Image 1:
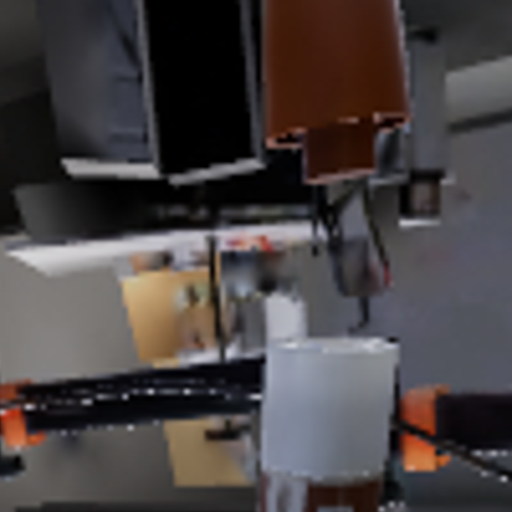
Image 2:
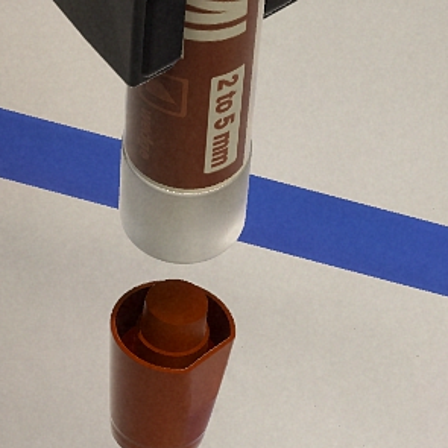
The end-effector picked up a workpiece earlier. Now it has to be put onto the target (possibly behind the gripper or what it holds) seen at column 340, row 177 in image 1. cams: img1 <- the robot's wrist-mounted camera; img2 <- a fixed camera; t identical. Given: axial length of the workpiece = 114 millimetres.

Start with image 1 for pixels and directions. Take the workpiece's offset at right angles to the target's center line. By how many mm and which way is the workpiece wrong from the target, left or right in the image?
3 mm left

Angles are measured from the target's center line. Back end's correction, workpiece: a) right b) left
a

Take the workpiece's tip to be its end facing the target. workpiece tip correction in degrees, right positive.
-9.3

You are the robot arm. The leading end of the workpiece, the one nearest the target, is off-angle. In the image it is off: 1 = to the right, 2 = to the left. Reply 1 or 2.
1

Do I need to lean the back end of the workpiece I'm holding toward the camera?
Yes.

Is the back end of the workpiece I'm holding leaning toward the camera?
No.
